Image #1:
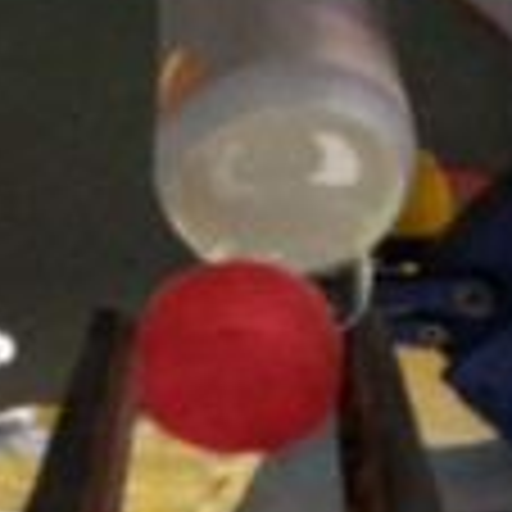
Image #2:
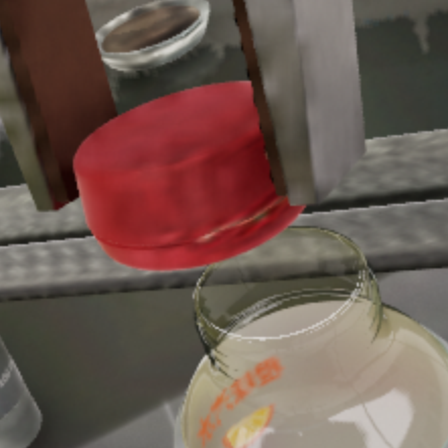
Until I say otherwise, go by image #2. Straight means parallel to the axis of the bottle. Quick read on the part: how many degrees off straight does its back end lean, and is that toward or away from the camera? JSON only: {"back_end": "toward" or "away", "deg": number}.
{"back_end": "away", "deg": 8}

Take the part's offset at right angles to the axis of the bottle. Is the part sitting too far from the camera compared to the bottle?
Yes

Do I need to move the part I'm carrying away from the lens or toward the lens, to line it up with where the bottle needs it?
I need to move it toward the lens.

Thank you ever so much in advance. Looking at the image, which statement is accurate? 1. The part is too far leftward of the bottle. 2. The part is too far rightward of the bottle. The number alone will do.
1

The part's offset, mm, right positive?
-8.0 mm
